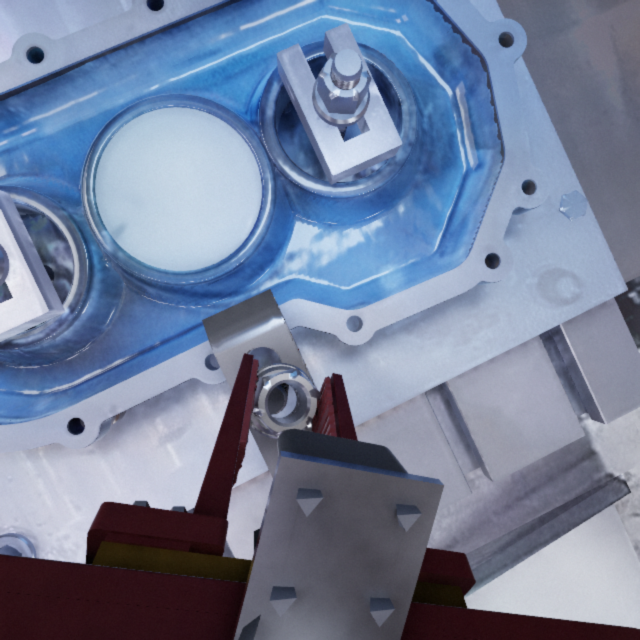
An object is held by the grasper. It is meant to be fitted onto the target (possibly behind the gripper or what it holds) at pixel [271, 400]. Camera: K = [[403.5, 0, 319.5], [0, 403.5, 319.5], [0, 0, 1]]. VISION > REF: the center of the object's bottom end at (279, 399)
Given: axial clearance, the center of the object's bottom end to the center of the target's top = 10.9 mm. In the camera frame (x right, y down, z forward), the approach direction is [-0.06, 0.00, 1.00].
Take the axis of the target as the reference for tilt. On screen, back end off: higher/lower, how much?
Higher, 8°

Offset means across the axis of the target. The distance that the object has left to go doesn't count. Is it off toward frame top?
Yes

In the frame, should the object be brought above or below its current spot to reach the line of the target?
Below

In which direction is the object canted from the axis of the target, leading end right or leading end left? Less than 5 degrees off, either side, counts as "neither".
Left

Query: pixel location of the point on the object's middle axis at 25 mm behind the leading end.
(288, 403)

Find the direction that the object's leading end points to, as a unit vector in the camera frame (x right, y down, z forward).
[-0.23, 0.14, 0.96]

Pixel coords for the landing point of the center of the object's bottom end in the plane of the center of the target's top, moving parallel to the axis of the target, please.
(280, 395)

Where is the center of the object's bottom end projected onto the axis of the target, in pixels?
(269, 405)

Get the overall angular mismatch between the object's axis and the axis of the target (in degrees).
13 degrees
